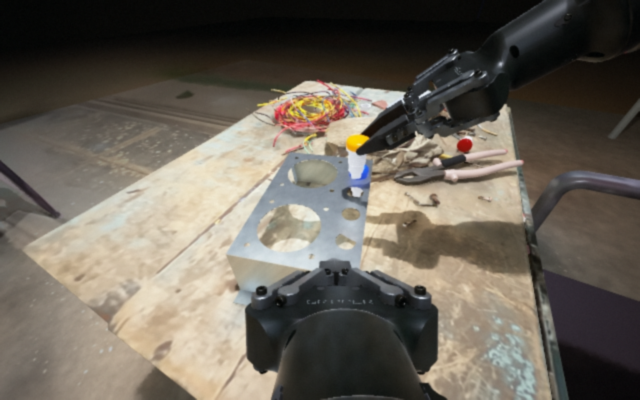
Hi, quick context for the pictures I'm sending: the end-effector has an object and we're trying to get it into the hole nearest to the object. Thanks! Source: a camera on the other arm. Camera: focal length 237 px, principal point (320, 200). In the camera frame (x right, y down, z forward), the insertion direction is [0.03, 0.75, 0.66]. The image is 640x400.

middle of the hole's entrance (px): (355, 192)
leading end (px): (355, 175)
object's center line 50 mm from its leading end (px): (359, 138)
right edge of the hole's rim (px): (363, 192)
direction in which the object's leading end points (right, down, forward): [0.02, 0.74, 0.67]
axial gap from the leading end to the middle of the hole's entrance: 25.3 mm
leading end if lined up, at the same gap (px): (356, 176)
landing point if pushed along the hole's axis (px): (354, 191)
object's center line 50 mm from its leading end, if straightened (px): (358, 138)
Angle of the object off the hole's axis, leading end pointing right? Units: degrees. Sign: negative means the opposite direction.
-1
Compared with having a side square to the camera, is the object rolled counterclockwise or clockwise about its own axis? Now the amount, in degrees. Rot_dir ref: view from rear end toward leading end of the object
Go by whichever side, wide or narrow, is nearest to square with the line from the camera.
Hard to tell from this view: probably between 14° clockwise and 19° counterclockwise. A closer look or another angle would help.
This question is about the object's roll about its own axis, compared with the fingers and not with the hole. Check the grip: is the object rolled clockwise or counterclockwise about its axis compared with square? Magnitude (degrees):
Unclear from this view: probably between 9° clockwise and 24° counterclockwise. I'd look again from closer, or from another side.
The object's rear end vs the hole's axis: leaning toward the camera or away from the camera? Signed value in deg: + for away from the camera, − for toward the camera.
0
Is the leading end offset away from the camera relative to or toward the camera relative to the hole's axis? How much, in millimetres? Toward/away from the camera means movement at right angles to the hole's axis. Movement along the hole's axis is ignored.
away, 0.4 mm
